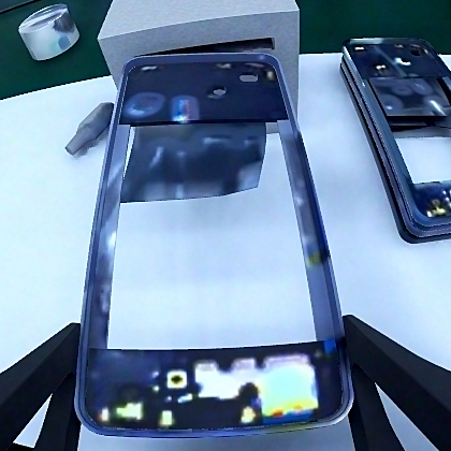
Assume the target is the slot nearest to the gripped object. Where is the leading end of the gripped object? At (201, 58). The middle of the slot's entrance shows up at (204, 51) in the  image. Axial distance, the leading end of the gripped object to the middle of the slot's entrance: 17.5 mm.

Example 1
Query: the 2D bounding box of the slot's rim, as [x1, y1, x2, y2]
[133, 37, 275, 68]

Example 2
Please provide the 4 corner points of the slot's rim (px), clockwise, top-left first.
(133, 56), (274, 37), (275, 49), (137, 68)

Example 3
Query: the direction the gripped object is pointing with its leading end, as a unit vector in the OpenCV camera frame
[-0.04, -0.83, 0.56]

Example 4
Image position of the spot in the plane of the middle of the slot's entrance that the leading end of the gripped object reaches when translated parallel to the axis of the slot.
(200, 41)

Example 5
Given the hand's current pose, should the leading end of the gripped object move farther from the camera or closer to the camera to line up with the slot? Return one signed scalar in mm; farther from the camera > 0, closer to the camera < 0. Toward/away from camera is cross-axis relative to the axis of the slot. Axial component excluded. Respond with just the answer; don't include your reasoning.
7

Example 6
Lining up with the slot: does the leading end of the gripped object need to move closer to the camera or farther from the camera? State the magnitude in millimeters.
farther, 7 mm

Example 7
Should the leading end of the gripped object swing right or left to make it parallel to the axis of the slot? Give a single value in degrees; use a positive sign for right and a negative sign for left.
0.5

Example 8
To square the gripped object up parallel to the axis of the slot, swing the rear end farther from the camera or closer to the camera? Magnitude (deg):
farther, 0.1°

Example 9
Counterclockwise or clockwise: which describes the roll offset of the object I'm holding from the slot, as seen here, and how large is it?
Clockwise, 7.8°.

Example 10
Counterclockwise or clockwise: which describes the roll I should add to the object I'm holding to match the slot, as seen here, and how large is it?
Counterclockwise, 7.8°.
